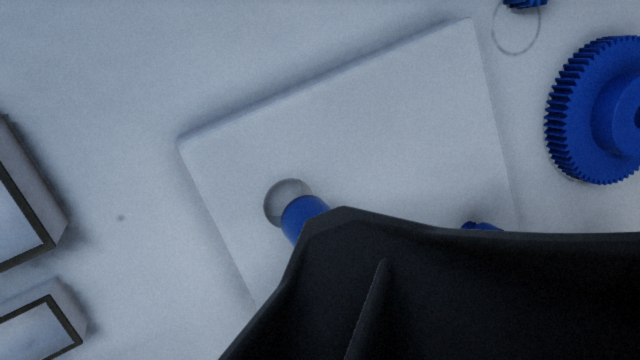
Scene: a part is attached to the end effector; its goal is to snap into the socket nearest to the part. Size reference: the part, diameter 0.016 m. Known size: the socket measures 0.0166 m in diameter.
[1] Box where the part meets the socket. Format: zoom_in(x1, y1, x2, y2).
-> zoom_in(220, 150, 330, 260)
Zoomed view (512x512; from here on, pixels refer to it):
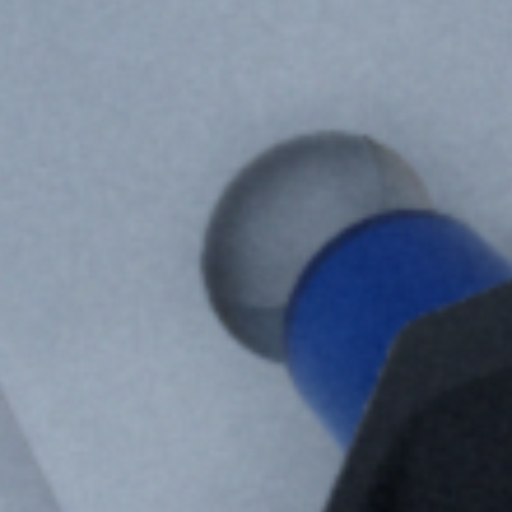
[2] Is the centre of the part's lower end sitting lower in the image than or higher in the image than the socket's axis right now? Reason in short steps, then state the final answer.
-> Leading end at (395, 321), socket at (323, 252)
Gap along the axis ≈ 8.2 mm
Pushed straight in, it lands at (359, 283)
Its miss has a component of 35.1 px toward the bottom of the picture
Scale that way ≈ 13.74 px/mm
Offset = 35.1 / 13.74 = 2.6 mm
Answer: lower
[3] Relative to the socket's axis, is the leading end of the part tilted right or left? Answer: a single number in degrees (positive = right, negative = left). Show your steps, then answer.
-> Leading end at (395, 321)
10 mm back along its center line: (449, 379)
If it were straight, that would be at (445, 372)
The difference has a component of 4.4 px right
At about 15.37 px/mm, that's 4.4 / 15.37 = 0.3 mm
Its back end leans asin(0.3 / 10) = 2° that way, so its leading end points left
Answer: -2
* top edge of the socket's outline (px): (321, 133)
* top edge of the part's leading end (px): (396, 207)
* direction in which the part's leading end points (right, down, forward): [-0.37, -0.28, 0.89]
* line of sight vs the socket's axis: 24°
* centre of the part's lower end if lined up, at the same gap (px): (358, 288)
